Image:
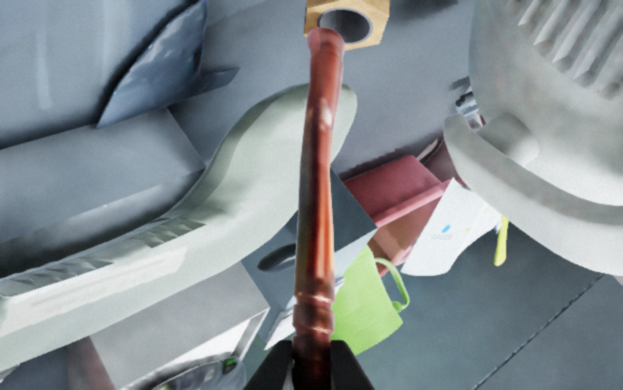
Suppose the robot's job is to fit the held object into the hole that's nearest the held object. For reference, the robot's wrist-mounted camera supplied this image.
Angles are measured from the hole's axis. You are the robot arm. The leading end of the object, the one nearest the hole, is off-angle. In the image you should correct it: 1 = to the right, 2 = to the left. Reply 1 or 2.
1
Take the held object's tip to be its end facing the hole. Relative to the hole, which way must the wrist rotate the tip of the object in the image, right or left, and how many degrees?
Right, 2 degrees
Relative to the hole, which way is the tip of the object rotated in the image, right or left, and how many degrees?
Left, 2 degrees
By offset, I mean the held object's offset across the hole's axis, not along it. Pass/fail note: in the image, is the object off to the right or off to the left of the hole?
Off to the left
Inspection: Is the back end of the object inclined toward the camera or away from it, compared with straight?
The back end is inclined 5° toward the camera.
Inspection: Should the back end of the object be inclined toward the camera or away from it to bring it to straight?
The back end should be inclined 5° away from the camera.
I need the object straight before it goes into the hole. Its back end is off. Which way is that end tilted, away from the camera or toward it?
Toward the camera.
